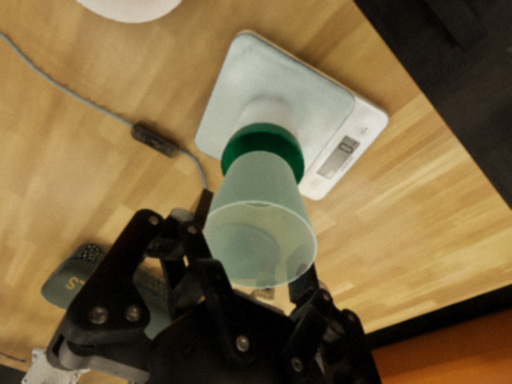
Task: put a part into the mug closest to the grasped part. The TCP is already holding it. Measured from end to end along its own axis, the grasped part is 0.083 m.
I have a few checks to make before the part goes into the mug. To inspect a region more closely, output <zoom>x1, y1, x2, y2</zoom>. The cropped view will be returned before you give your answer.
<zoom>150, 110, 360, 320</zoom>
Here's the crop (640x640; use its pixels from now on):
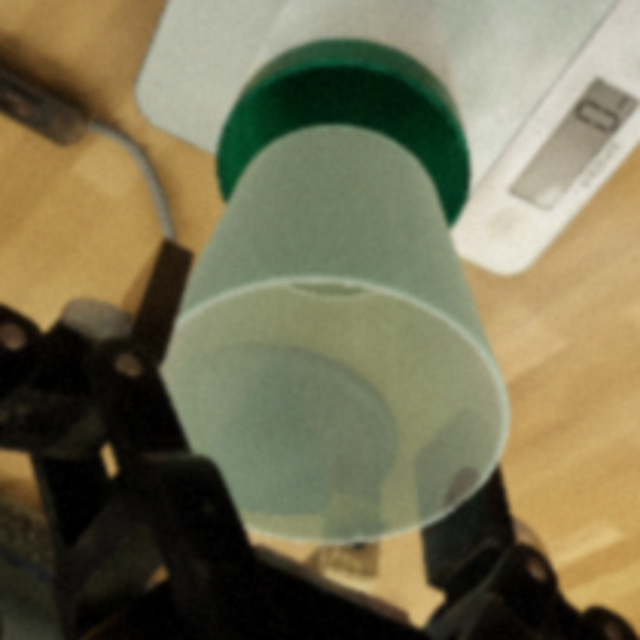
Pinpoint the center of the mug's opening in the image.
(341, 179)
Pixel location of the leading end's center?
(336, 215)
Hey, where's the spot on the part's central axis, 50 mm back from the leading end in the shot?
(327, 326)
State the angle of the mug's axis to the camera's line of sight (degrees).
32 deg
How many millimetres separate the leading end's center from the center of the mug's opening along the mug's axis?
9 mm
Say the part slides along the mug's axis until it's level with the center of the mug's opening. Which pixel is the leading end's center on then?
(338, 197)
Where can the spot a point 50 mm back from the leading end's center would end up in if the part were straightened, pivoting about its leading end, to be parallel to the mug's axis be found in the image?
(320, 334)
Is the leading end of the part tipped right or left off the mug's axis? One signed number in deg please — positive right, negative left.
-1
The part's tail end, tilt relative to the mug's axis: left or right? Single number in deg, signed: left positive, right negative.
-1
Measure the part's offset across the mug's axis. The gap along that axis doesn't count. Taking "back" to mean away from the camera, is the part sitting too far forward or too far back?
too far back
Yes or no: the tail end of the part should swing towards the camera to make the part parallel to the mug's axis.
no
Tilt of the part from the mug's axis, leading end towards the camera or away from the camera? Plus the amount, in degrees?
away, 3 deg
